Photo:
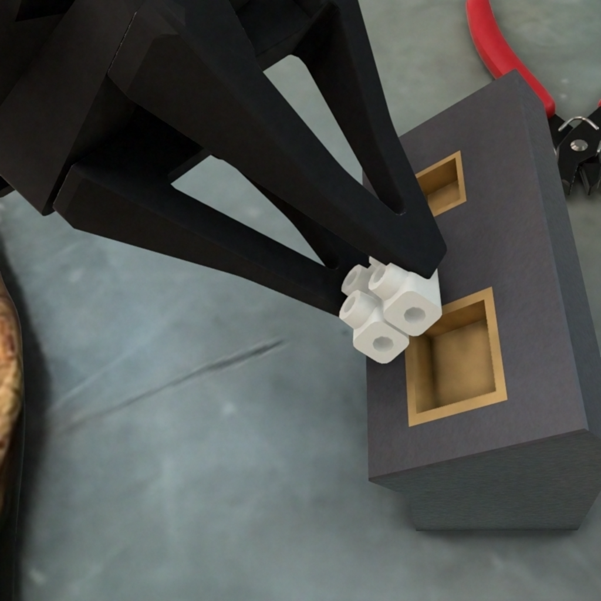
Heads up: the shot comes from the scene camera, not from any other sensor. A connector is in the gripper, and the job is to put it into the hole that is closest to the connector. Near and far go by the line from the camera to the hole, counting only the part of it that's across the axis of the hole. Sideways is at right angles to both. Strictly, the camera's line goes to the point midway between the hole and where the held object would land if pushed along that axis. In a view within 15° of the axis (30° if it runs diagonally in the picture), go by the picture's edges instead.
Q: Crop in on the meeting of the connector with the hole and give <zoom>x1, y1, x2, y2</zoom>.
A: <zoom>250, 200, 550, 500</zoom>
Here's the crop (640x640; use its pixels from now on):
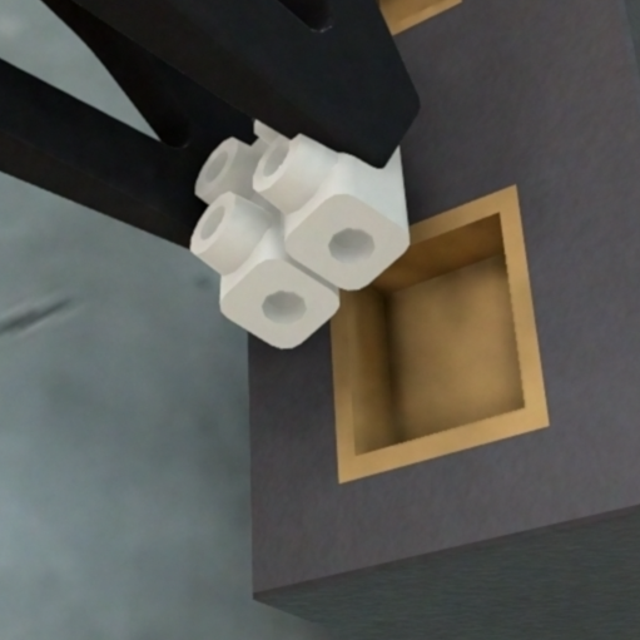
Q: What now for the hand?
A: Tilt the connector's tail end 21° toward the viewer, pivoting on its leading end. Twist it 14° clockwise, as seen from its tail end. Shift the connector 4.8 mm toward the bottom of the picture and 4.3 mm toward the viewer. Then slide it straight in.
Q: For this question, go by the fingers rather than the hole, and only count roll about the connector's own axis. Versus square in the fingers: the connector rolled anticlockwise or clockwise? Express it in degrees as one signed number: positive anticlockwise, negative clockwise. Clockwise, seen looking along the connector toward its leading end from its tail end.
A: 15
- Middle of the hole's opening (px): (427,334)
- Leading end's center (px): (347,230)
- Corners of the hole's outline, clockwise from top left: (343,271), (499,211), (525,407), (355,456)
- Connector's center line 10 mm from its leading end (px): (277,184)
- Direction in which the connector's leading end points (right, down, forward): [0.81, 0.51, 0.29]
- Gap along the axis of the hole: 16.2 mm
